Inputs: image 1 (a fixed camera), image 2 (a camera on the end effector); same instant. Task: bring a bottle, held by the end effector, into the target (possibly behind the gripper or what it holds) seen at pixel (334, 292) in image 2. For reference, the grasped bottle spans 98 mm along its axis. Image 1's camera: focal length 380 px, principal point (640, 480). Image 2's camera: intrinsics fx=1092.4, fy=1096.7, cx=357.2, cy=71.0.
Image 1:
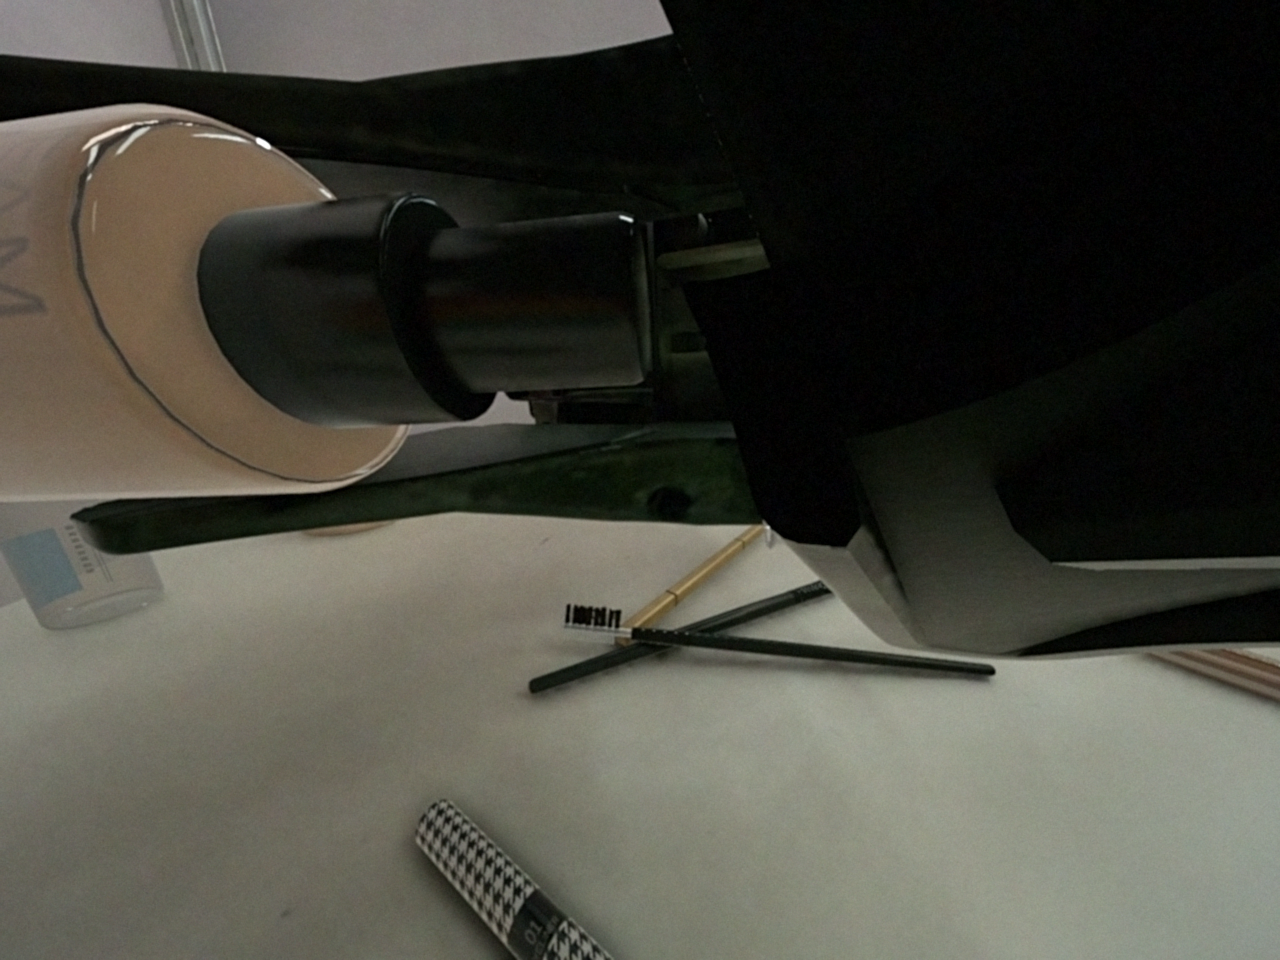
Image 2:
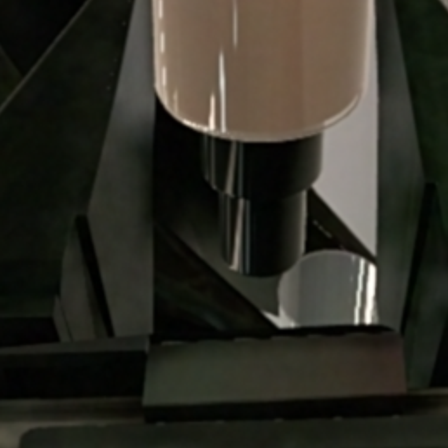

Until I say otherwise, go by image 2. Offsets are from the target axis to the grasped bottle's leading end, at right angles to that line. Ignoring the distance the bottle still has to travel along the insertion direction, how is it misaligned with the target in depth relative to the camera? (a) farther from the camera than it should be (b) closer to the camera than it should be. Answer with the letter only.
b
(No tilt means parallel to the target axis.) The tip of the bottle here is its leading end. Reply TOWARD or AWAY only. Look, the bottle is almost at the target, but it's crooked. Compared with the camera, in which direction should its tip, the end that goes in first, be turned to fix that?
AWAY
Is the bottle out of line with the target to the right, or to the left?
left
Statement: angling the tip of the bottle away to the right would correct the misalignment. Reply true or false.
false
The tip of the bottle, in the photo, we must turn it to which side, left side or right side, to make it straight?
left
